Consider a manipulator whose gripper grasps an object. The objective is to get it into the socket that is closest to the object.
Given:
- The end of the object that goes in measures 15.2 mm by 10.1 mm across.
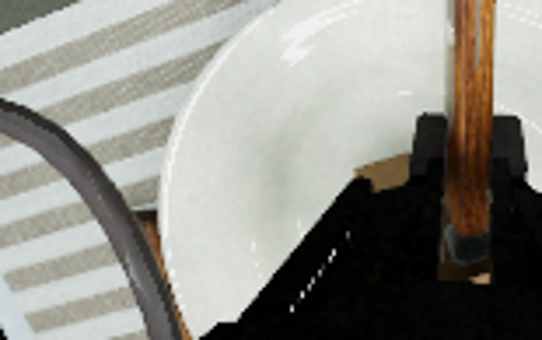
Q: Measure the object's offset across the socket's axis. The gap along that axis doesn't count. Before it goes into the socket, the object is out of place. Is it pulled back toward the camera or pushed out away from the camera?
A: Pushed out

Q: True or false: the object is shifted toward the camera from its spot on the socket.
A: False

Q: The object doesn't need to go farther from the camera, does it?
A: No, it doesn't.

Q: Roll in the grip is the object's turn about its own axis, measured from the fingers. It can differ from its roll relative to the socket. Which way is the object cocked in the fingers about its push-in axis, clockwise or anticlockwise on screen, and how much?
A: anticlockwise, 16°

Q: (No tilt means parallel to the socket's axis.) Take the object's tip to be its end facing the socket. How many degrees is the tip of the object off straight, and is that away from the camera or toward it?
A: 18°, away from the camera

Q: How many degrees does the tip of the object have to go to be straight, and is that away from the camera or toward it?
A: 18°, toward the camera

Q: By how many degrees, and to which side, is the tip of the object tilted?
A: 10° to the left

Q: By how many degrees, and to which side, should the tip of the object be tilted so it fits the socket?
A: 10° to the right
